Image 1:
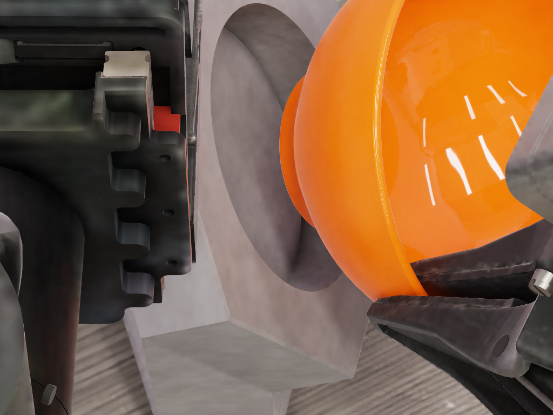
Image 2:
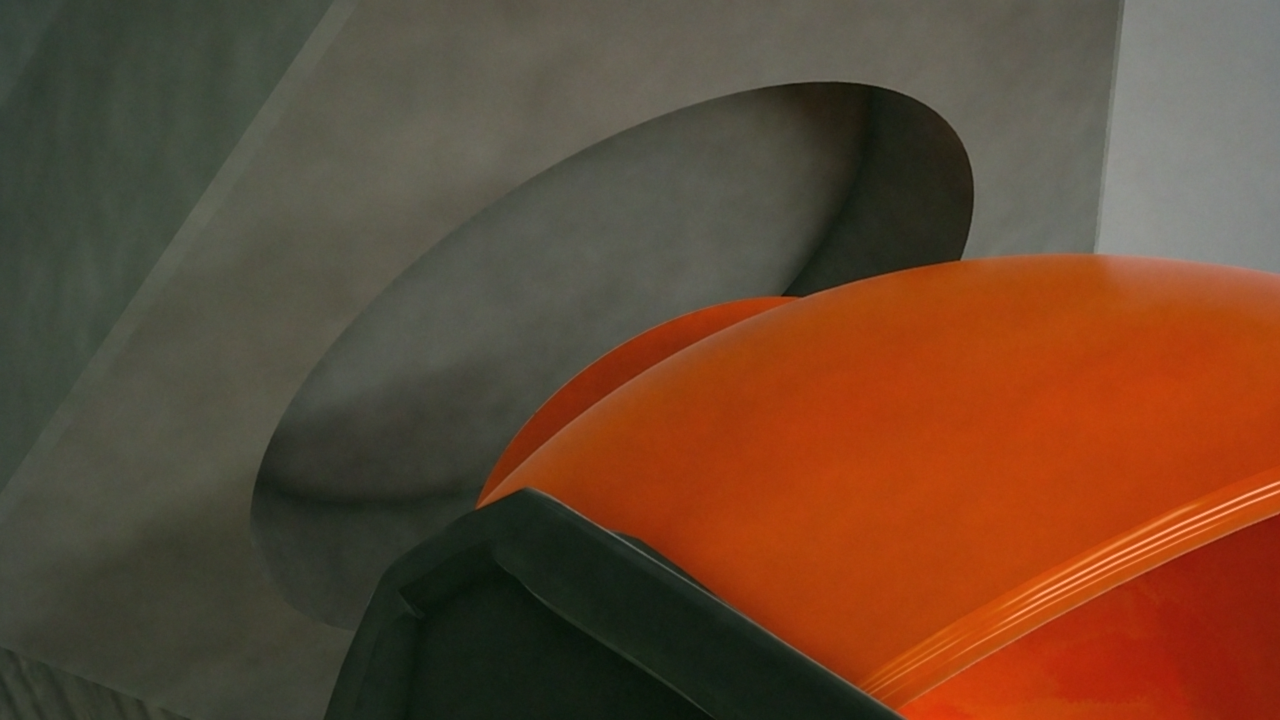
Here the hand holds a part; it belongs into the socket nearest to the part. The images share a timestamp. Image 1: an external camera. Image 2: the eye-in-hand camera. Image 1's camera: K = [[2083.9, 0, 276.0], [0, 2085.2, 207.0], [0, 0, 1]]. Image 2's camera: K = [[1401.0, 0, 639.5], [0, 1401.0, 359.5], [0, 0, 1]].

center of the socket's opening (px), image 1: (288, 146)
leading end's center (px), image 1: (328, 150)
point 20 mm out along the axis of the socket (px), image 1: (348, 132)
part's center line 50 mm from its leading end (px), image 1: (475, 140)
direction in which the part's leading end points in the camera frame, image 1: [-0.79, 0.04, 0.61]
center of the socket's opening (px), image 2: (639, 398)
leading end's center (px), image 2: (693, 487)
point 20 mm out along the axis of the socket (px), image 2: (734, 545)
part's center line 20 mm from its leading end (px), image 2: (790, 637)
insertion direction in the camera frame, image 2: [-0.48, -0.73, 0.48]
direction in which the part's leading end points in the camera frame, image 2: [-0.41, -0.62, 0.67]
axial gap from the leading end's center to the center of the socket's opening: 14.8 mm
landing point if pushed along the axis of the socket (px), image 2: (622, 377)
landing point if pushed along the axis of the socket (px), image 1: (284, 161)
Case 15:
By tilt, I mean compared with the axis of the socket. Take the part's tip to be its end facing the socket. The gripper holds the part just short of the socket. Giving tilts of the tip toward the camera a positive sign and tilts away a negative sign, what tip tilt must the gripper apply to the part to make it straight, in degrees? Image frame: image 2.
+13°
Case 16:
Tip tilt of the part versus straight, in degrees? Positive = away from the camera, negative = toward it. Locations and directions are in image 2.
+13°
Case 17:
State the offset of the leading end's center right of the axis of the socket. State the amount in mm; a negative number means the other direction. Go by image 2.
-0.3
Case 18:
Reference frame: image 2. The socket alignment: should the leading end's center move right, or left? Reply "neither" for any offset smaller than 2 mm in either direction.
neither
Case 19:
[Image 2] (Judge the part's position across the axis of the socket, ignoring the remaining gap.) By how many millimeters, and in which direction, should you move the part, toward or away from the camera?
6.0 mm away from the camera
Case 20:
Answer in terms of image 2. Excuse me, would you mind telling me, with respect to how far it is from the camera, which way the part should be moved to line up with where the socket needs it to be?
Farther from the camera
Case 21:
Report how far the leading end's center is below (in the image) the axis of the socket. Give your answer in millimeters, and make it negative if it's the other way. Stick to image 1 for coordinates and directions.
3.9
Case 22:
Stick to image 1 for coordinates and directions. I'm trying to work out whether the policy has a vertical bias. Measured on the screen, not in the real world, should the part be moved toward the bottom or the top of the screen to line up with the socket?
Top
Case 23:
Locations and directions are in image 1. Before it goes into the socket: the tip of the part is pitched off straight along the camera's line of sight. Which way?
Away from the lens
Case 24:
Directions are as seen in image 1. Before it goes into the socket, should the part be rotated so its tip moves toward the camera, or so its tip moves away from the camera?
It should be rotated so its tip moves toward the camera.
